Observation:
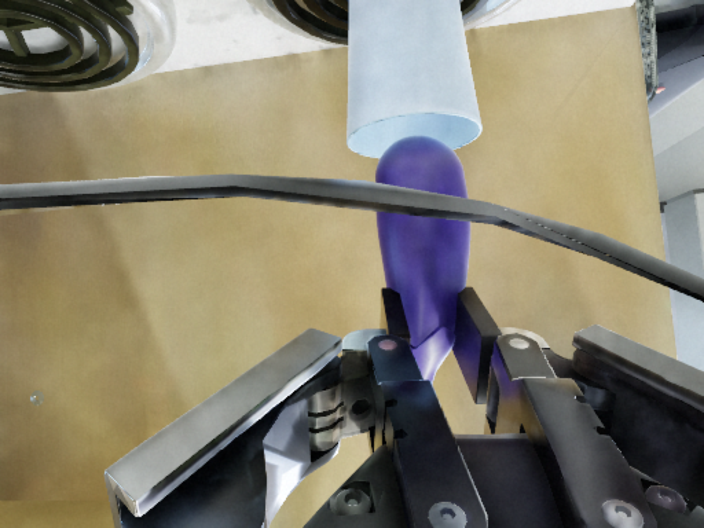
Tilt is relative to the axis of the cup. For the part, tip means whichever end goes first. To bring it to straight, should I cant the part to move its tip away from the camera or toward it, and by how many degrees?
Tip away from the camera, 3.4°

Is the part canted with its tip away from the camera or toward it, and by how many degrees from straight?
Tip toward the camera, 3.4°

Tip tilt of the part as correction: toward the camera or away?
As correction, the tip should be tilted 3.4° away from the camera.

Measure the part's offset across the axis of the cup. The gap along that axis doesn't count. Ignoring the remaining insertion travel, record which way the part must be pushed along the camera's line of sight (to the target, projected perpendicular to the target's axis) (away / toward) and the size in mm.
Away, 10.1 mm

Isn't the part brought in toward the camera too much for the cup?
Yes
